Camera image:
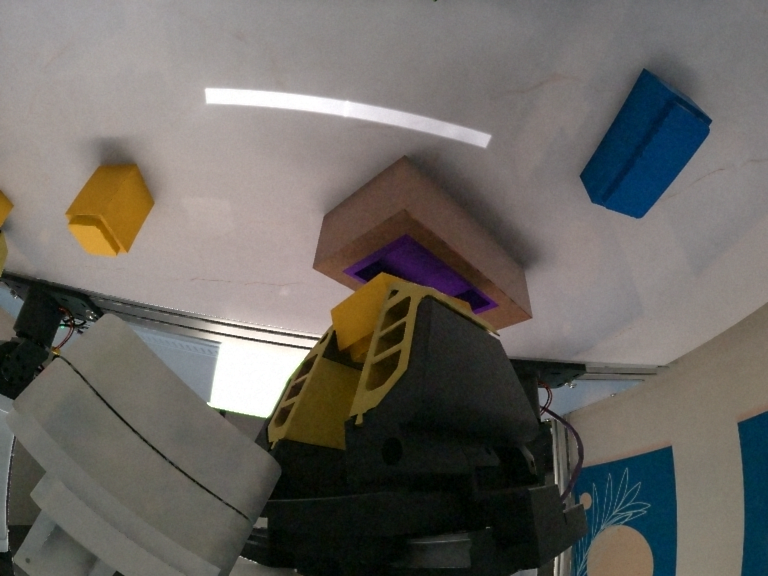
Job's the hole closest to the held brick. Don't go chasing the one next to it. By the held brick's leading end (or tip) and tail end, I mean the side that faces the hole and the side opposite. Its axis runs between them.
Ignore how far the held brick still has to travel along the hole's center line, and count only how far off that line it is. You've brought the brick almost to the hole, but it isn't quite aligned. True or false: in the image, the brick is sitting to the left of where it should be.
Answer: True
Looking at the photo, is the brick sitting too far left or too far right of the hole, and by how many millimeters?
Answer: Too far left, 10.1 mm
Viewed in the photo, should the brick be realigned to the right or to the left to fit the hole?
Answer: Right
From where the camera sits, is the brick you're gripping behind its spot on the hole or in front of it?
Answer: In front
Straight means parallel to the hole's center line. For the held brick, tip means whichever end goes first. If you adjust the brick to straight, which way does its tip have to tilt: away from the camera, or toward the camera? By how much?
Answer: Away from the camera, 4 degrees
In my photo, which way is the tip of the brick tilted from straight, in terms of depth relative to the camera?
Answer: Toward the camera
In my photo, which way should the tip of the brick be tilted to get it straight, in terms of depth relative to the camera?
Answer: Away from the camera
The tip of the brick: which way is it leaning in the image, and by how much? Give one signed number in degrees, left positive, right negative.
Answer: 16°
